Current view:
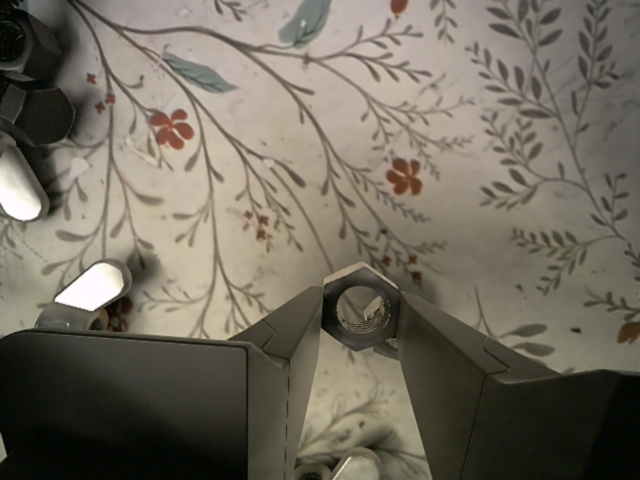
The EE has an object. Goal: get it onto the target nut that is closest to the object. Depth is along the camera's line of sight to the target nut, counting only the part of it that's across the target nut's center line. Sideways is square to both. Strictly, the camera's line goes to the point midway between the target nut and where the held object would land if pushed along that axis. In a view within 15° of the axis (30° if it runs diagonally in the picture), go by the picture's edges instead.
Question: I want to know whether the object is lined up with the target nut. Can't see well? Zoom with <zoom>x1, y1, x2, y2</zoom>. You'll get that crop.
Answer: <zoom>210, 100, 490, 380</zoom>
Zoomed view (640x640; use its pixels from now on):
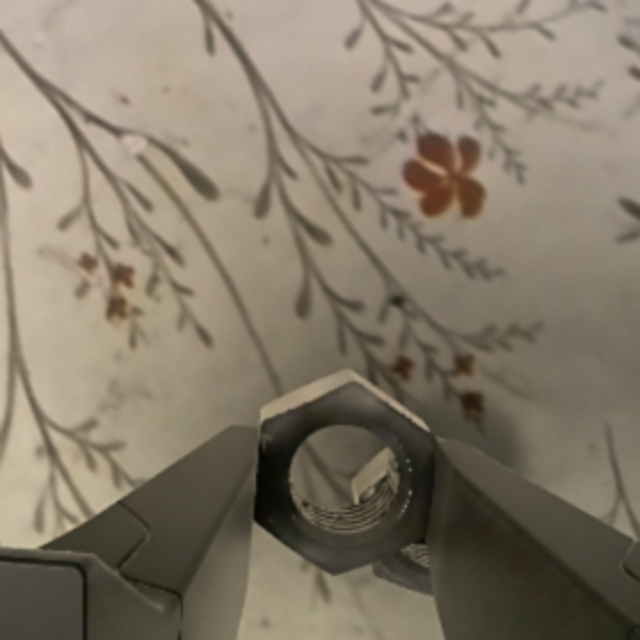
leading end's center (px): (337, 457)
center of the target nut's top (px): (438, 524)
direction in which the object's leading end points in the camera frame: [0.02, -0.10, 0.99]
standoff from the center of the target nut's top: 10.1 mm
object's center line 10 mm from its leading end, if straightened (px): (344, 476)
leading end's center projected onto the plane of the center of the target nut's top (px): (330, 440)
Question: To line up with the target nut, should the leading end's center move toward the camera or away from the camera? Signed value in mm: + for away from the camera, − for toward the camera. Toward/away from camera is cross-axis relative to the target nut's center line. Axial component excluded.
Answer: 20.1
